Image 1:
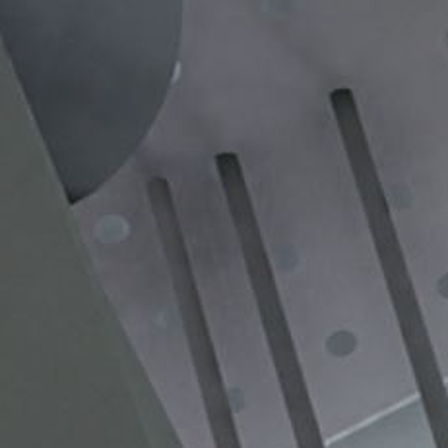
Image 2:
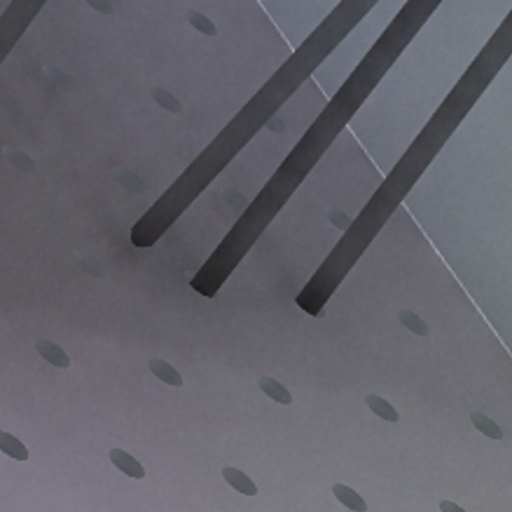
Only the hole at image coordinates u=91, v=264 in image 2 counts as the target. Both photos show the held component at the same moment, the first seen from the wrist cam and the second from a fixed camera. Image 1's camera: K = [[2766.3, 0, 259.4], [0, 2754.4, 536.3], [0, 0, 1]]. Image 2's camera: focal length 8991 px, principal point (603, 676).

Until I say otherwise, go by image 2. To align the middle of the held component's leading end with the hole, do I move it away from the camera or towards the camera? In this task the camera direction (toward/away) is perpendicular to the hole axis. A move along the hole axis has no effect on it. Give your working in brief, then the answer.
Image 2: leading end at (136, 242), hole at (91, 264)
Image 1: leading end at (155, 180), hole at (111, 229)
Let g be the gap along the axis, d the offset away from image 2's camera, and s the offset to the right in image 2
s ≈ 1.4 mm
In image 2 it looks 2.8 mm out along the axis: 0.91 g + 0.41 d = 2.8
In image 1 it looks -3.0 mm out along the axis: 0.56 g - 0.72 d + 0.4 s = -3.0
Solving: g = 0.6 mm, d = 5.4 mm
So: towards
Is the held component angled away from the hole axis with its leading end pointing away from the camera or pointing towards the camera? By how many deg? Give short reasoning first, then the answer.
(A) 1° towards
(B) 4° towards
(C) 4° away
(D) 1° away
If it were straight, the held component would be seen about 66° from end-on
It's seen about 62° from end-on
Its rear end leans 66 - 62 = 4° towards the camera, so its leading end points away from the camera
So: C
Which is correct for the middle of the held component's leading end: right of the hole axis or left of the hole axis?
right
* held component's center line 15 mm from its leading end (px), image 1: (192, 314)
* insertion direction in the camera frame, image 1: [-0.14, -0.64, 0.75]
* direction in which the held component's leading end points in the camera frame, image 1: [-0.20, -0.72, 0.67]
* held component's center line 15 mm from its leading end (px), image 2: (282, 84)
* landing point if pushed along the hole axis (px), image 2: (130, 250)
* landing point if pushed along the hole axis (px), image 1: (154, 175)
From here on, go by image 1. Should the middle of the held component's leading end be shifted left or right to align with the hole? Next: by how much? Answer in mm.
3.9 mm left
